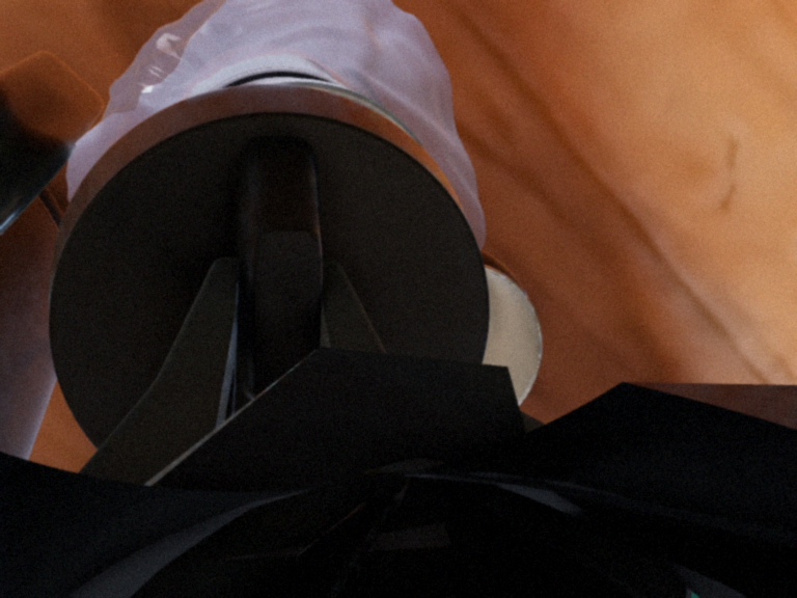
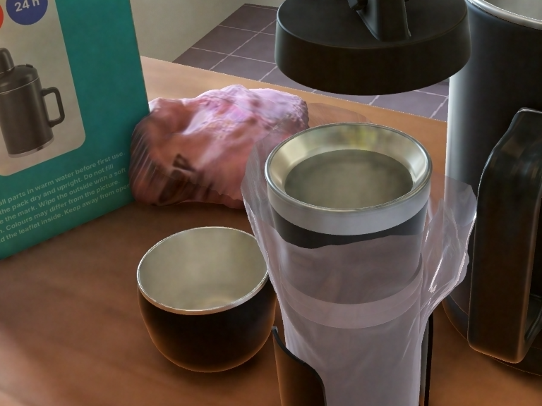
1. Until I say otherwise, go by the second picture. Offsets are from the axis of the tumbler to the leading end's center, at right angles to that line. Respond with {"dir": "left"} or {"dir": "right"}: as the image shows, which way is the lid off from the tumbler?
{"dir": "right"}
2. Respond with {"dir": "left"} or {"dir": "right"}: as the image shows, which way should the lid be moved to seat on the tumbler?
{"dir": "left"}
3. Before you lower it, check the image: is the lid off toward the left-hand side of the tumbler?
No
